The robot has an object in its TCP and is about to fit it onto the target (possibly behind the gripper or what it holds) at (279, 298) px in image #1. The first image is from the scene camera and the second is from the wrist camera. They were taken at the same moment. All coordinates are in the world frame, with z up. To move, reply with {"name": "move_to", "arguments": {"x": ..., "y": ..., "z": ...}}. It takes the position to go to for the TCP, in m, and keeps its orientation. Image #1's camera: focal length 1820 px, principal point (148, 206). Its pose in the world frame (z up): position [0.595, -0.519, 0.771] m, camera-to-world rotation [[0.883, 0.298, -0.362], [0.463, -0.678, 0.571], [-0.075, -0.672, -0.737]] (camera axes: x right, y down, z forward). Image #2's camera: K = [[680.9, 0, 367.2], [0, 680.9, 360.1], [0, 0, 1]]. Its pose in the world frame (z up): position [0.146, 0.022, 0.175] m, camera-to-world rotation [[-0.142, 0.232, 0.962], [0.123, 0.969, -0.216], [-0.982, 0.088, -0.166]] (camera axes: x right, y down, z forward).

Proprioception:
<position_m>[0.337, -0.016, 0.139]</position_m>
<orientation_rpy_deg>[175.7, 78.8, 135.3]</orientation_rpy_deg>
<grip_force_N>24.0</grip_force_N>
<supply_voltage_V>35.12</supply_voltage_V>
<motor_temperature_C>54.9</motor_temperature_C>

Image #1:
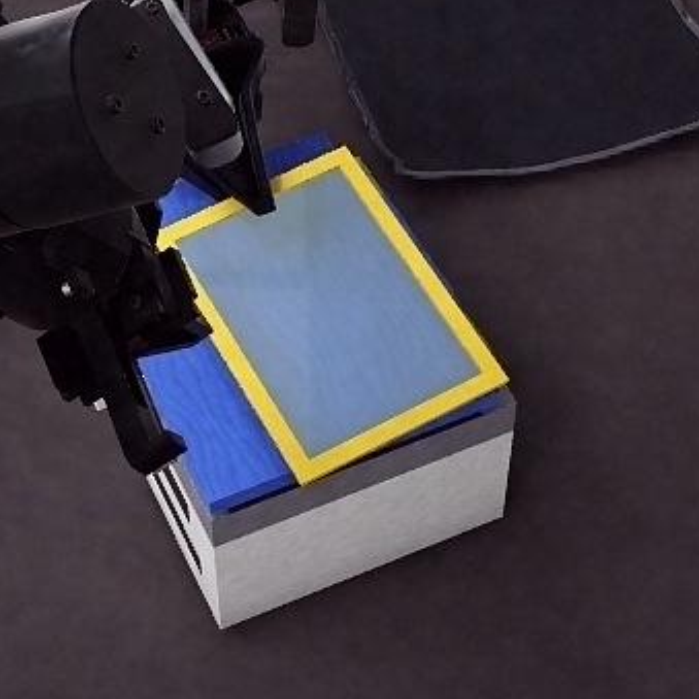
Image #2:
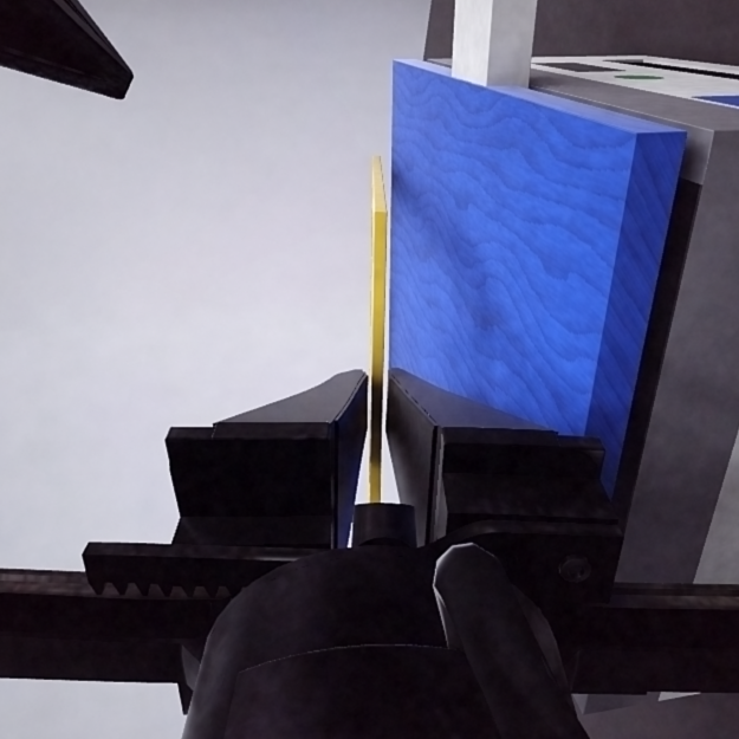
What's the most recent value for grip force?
24.0 N
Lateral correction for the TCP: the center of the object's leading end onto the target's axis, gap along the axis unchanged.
{"name": "move_to", "arguments": {"x": 0.310, "y": -0.006, "z": 0.139}}
